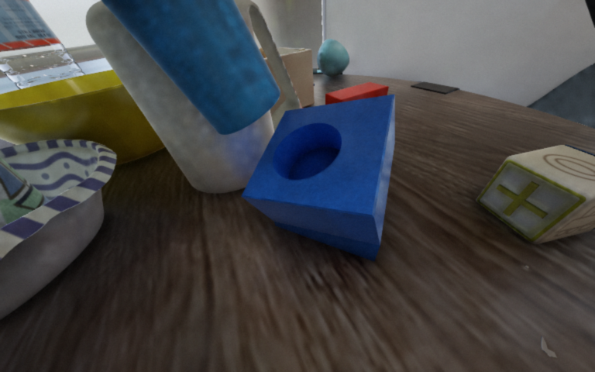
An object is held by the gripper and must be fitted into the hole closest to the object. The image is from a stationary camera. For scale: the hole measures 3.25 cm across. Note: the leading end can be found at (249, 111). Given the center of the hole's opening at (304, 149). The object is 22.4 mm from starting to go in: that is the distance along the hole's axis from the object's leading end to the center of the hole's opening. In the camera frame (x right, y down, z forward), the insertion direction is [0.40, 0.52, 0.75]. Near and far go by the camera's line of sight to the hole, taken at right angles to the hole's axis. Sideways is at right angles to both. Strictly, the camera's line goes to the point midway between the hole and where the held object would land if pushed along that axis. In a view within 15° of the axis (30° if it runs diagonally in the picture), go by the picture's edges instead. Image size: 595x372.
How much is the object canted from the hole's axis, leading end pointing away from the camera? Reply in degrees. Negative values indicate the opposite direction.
-8
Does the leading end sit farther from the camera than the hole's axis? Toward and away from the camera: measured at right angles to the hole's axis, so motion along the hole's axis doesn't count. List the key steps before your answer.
Leading end at (249, 111), hole at (304, 149)
Gap along the axis ≈ 22.4 mm
Pushed straight in, it lands at (276, 149)
Its miss has a component of 15.4 px farther from the camera
Scale that way ≈ 1.36 px/mm
Offset = 15.4 / 1.36 = 11.3 mm
Answer: yes
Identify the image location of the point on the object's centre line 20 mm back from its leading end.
(211, 57)
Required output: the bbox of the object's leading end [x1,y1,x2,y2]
[218, 89, 281, 135]
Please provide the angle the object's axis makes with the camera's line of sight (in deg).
75
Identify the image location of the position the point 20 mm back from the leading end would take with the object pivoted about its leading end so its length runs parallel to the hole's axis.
(211, 59)
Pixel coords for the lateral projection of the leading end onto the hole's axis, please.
(281, 106)
